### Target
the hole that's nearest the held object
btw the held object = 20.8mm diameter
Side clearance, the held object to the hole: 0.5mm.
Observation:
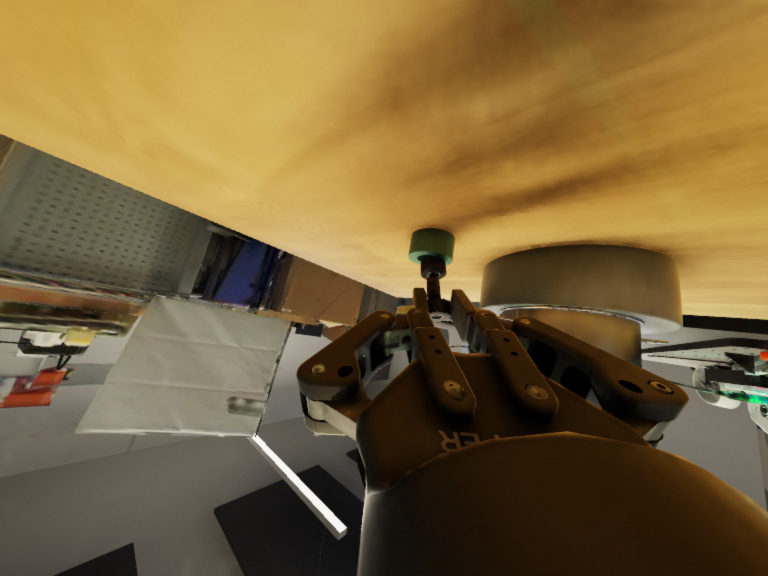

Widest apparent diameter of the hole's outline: 26 px
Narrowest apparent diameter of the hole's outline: 9 px
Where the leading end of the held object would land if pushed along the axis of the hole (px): (433, 259)
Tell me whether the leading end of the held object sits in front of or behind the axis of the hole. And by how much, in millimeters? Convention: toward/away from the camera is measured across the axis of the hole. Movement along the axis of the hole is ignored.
Unclear from this view: somewhere between 6.0 mm in front and 6.0 mm behind. A closer look or another angle would help.
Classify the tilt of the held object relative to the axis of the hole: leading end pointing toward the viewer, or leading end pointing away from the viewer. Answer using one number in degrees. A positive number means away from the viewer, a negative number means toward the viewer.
16
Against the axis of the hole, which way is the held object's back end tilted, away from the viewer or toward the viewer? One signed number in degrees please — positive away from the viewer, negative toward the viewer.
-16
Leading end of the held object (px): (432, 263)
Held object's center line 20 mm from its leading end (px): (434, 283)
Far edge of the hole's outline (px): (429, 263)
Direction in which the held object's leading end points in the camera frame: [0.05, -0.88, 0.48]
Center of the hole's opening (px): (429, 259)
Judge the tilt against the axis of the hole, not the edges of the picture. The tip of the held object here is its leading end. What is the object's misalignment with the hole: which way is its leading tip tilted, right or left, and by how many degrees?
Left, 10 degrees
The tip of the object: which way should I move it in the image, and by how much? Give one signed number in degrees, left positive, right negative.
-10°
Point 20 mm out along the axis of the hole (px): (426, 282)
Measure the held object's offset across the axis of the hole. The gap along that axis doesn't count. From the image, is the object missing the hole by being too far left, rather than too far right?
No
